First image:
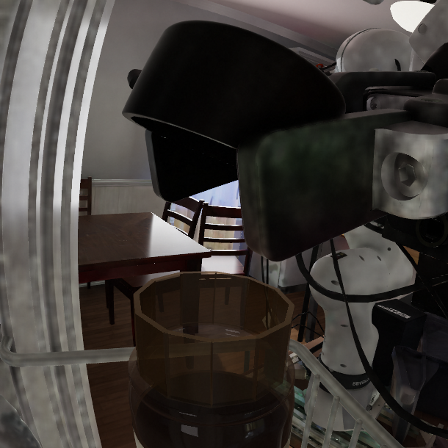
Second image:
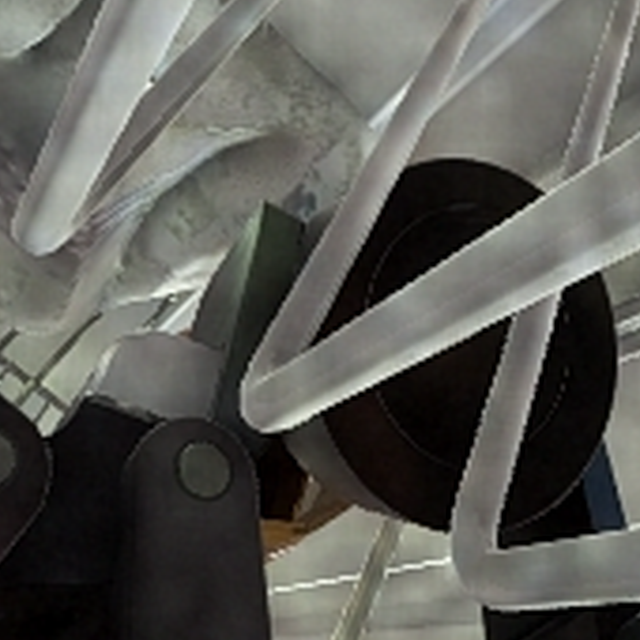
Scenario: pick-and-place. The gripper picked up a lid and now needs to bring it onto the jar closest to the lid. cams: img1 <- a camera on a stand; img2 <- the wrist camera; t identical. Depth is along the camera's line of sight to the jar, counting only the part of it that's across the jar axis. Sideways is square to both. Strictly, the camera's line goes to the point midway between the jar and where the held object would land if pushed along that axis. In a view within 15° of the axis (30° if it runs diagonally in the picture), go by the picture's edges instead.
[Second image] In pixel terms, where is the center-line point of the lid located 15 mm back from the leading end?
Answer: (461, 333)
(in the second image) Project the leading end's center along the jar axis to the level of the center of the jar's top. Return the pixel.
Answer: (303, 398)
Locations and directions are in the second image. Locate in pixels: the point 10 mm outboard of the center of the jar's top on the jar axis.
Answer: (312, 388)
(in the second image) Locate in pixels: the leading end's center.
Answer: (406, 338)
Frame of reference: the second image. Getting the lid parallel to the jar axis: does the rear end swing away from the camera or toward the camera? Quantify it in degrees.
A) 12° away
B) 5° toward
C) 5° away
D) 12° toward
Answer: A
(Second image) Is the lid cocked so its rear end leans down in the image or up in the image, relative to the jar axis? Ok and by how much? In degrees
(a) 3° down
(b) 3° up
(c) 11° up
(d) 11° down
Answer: d
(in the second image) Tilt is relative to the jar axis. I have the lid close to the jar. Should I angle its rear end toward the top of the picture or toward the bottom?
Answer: Top
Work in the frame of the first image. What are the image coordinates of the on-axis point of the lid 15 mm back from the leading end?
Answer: (245, 89)
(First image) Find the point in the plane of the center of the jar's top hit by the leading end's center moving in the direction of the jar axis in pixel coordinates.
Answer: (200, 296)
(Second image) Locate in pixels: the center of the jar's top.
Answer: (285, 404)
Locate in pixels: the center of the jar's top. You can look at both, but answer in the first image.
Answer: (214, 299)
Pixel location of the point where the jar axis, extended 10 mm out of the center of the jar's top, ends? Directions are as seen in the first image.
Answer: (217, 258)
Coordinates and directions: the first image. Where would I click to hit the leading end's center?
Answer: (216, 152)
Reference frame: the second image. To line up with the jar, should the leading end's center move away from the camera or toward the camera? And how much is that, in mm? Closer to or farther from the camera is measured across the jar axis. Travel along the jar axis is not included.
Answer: Toward, 3.5 mm
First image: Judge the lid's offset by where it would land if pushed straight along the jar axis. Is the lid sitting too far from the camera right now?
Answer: Yes
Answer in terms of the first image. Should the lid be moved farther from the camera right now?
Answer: No
